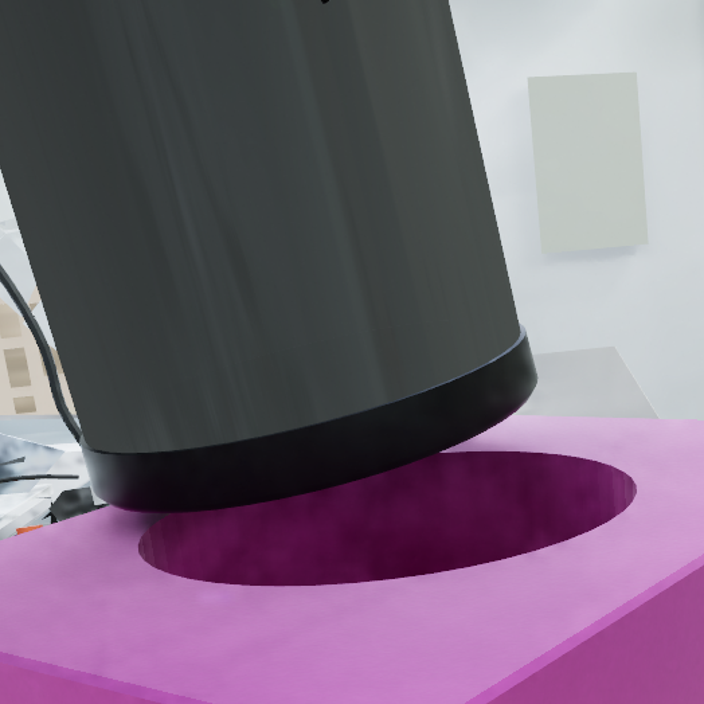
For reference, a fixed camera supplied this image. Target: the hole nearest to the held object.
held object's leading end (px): (318, 432)
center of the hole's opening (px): (387, 507)
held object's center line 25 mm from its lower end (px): (282, 295)
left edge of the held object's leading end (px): (97, 486)
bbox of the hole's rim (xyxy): [137, 451, 636, 586]
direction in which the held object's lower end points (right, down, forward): [0.22, 0.93, 0.30]
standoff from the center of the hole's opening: 10 mm
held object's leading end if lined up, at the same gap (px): (380, 447)
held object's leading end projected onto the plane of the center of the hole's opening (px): (325, 487)
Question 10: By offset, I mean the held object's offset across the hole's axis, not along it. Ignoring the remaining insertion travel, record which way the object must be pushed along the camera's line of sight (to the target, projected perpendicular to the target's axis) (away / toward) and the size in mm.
Toward, 21 mm
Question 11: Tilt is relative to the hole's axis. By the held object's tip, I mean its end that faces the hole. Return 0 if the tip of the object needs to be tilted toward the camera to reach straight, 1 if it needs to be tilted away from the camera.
0
